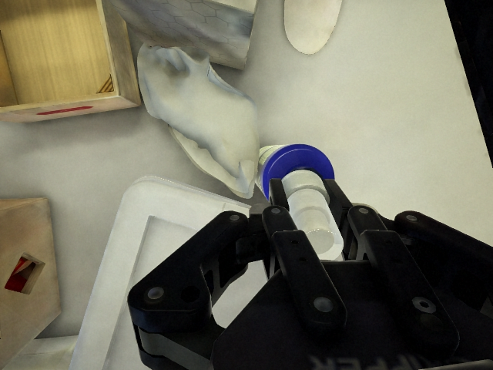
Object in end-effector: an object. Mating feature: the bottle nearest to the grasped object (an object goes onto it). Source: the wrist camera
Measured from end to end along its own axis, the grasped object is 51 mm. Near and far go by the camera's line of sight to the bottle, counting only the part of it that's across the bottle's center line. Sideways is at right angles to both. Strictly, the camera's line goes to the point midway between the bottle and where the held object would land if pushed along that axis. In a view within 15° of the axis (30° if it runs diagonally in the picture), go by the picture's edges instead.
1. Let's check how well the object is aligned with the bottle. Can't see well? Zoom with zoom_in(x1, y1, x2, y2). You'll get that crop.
zoom_in(210, 140, 360, 290)
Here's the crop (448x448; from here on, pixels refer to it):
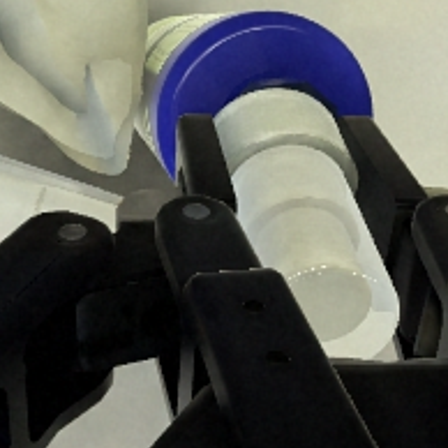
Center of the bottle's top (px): [290, 133]
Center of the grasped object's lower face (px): [269, 150]
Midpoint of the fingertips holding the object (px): [268, 156]
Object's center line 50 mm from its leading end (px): [325, 319]
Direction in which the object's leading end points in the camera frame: [0.00, -0.49, 0.87]
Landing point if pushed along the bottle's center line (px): [263, 146]
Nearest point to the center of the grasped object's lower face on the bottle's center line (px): [297, 136]
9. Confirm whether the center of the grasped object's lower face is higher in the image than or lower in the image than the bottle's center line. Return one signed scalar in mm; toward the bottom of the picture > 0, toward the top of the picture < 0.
5
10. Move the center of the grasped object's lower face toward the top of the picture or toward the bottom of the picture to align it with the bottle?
Up
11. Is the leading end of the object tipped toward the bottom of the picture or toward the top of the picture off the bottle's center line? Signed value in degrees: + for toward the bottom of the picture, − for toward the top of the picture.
-20.8
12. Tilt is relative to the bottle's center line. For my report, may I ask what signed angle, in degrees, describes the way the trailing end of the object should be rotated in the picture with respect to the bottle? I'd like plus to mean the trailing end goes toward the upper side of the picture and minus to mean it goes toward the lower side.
+20.8°
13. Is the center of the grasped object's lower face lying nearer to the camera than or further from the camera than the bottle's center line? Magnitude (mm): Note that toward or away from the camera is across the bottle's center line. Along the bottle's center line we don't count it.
Nearer, 4 mm
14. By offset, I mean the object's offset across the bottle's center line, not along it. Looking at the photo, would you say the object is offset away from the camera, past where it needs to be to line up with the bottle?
No
